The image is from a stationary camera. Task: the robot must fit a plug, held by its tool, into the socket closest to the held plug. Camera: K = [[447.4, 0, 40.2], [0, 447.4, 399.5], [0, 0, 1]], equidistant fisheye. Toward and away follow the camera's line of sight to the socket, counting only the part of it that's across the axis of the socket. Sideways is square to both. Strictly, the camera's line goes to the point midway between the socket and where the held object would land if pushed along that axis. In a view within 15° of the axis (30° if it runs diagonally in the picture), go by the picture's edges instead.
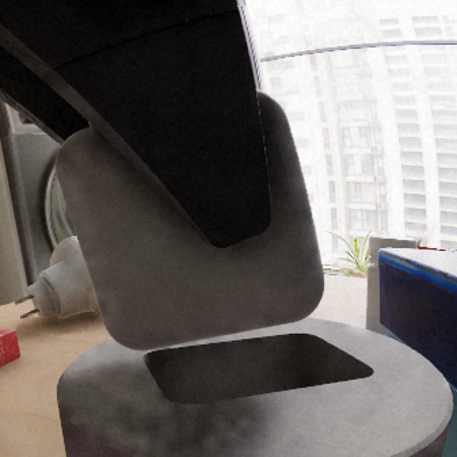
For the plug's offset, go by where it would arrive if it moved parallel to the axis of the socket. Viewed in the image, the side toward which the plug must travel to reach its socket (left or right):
Right

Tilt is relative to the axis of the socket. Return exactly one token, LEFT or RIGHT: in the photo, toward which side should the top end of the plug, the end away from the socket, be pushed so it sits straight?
RIGHT
